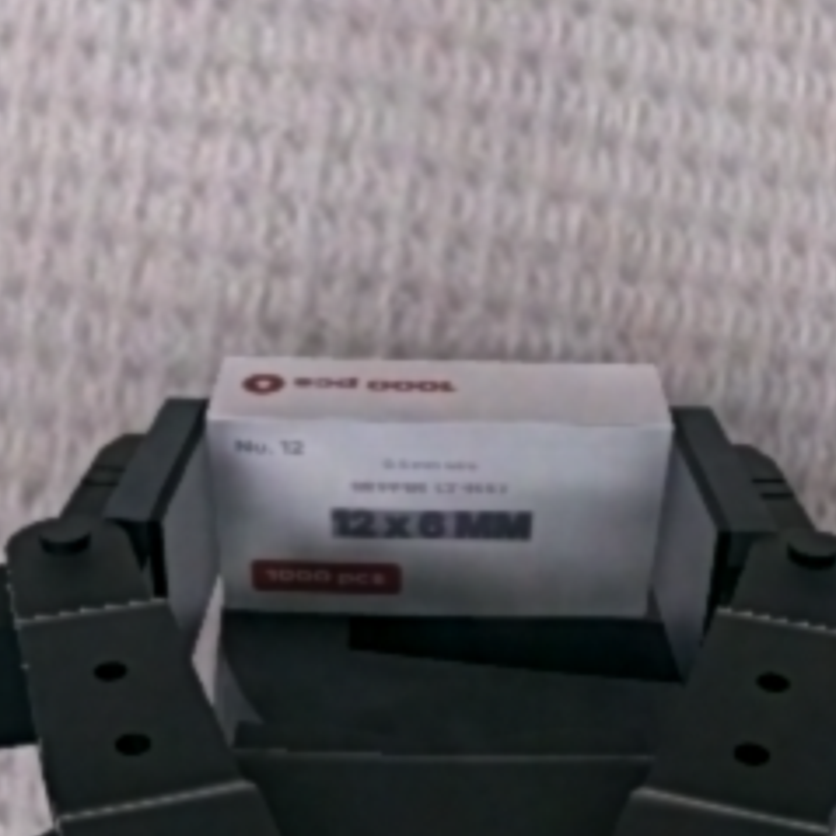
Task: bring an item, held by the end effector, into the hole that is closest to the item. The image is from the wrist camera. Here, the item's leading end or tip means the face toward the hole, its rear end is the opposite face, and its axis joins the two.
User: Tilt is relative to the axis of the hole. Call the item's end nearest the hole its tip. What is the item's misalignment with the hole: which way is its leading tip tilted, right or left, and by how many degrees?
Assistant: Right, 6.3 degrees

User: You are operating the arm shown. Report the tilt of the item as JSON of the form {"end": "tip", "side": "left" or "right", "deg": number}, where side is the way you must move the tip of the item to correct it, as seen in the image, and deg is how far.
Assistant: {"end": "tip", "side": "left", "deg": 6.3}

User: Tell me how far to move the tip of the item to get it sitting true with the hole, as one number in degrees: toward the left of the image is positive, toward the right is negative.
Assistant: 6.3°

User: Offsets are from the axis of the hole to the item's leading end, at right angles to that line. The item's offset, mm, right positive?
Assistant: -18 mm

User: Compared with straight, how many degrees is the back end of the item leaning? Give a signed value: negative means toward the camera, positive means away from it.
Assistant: -11.6°
